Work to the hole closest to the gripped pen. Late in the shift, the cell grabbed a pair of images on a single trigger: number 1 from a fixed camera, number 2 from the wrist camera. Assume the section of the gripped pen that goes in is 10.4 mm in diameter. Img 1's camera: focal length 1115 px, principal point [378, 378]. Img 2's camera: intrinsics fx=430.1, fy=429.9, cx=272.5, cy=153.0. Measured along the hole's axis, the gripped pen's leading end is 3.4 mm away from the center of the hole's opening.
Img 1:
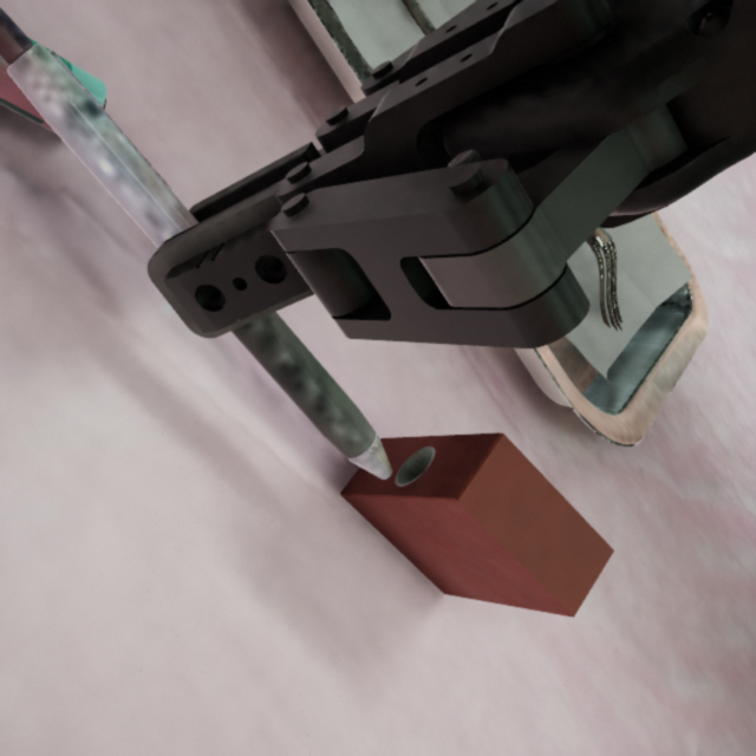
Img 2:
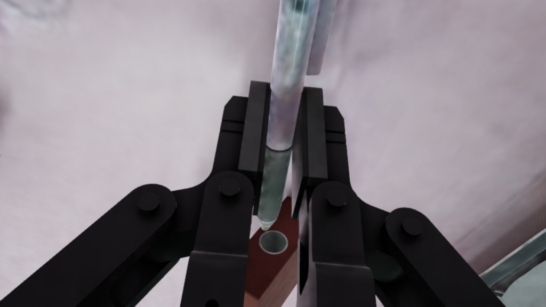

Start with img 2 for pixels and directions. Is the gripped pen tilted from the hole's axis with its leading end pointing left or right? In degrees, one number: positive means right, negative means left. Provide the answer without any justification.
-1.1
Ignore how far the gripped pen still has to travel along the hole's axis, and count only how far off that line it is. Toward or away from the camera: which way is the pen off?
Away from the camera
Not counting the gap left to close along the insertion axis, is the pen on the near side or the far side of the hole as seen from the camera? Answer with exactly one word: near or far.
far
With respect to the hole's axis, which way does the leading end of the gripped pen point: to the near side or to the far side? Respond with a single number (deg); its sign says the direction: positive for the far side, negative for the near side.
4.3
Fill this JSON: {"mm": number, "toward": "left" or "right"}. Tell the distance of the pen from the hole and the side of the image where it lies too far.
{"mm": 4, "toward": "left"}
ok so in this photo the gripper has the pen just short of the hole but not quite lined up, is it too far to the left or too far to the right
too far to the left
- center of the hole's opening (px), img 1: [414, 466]
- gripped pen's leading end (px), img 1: [388, 475]
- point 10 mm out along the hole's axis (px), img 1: [387, 438]
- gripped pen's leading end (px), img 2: [264, 227]
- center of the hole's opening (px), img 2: [273, 241]
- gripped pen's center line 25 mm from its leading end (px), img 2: [270, 191]
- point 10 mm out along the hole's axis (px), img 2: [275, 227]
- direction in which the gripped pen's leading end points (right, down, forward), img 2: [-0.10, 0.69, 0.72]
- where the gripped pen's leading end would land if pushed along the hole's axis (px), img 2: [264, 232]
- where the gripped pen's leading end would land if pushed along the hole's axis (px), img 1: [397, 485]
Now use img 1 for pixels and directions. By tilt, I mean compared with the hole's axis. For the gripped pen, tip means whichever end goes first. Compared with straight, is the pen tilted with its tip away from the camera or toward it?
It's tilted with its tip away from the camera.
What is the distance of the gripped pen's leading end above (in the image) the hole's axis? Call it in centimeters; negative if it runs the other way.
-0.6
